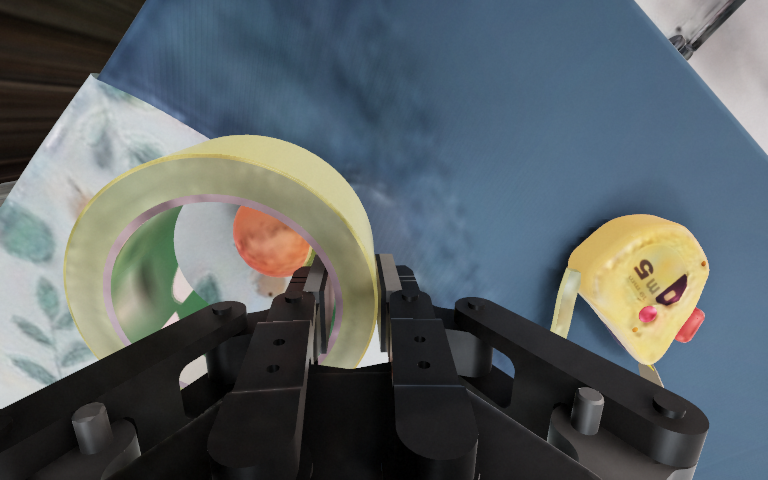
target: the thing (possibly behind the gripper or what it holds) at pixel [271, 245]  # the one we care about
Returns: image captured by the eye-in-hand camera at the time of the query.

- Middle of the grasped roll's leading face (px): (259,252)
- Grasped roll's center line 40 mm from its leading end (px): (232,296)
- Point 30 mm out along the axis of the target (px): (255,268)
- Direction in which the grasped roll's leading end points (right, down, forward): [-0.06, -0.37, 0.93]
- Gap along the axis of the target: 10 mm
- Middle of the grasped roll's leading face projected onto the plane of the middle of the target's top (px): (264,245)
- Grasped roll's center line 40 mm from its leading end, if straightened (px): (231,289)
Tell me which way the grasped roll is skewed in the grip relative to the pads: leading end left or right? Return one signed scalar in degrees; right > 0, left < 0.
0
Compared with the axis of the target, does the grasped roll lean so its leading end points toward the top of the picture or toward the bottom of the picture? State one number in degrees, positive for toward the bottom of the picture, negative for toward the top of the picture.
-4
